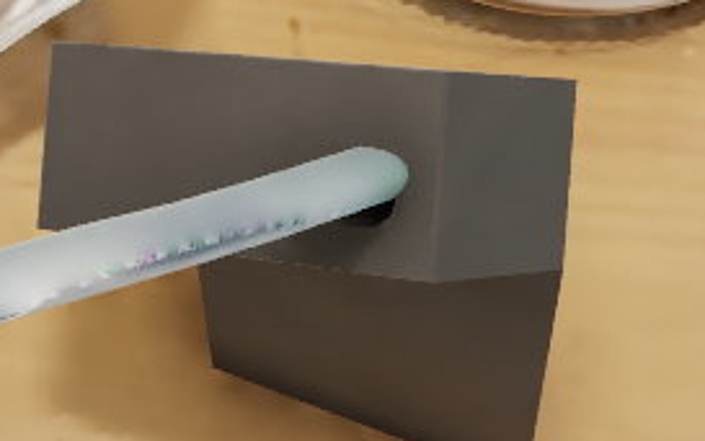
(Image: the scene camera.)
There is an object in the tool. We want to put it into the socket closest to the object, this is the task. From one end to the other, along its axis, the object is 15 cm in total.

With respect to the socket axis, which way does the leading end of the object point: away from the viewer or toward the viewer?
away
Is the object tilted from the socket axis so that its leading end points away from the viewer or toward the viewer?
away
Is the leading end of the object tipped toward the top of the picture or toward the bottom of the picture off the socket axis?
up
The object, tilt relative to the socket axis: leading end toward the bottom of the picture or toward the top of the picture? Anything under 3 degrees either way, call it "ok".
up
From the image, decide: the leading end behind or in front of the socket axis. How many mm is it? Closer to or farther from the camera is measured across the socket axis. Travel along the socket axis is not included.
in front, 4.1 mm
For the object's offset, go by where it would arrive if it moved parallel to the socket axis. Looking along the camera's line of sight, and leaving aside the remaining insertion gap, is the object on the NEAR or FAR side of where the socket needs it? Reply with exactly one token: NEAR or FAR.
NEAR
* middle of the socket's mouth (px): (355, 192)
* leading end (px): (385, 169)
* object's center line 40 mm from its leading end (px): (93, 264)
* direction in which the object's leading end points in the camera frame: [0.42, -0.09, 0.91]
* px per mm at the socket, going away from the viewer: 9.9
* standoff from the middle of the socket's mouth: 1.6 mm
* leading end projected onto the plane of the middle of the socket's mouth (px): (395, 169)
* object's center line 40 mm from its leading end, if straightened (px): (55, 174)
